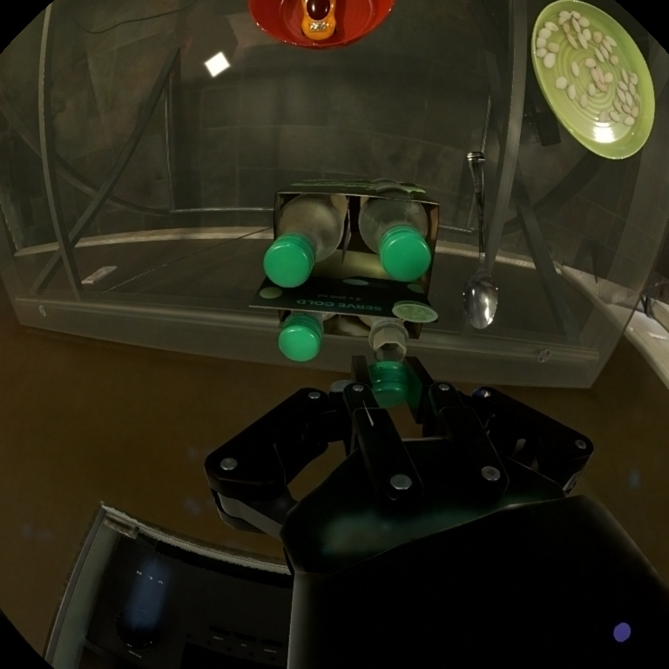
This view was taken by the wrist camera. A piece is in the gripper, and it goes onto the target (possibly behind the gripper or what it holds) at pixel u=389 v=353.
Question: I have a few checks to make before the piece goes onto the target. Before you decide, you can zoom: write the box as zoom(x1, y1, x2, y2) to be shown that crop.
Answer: zoom(330, 310, 430, 410)
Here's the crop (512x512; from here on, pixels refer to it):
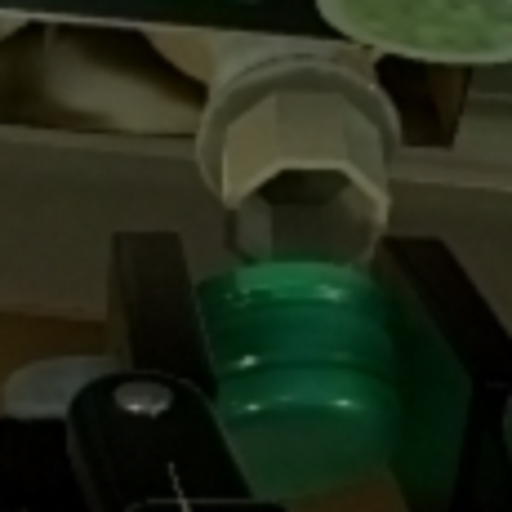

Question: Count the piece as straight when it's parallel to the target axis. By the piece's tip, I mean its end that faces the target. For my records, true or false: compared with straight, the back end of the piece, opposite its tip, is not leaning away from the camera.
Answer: False

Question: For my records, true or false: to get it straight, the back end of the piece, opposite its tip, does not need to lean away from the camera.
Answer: True
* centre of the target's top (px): (305, 224)
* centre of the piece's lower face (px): (273, 316)
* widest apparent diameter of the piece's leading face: 230 px
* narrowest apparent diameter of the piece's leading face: 109 px
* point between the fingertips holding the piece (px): (273, 311)
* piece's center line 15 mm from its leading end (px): (285, 441)
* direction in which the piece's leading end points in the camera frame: [0.00, -0.81, 0.58]
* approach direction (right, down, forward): [0.09, -0.58, 0.81]
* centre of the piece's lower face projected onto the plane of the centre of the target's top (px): (268, 225)
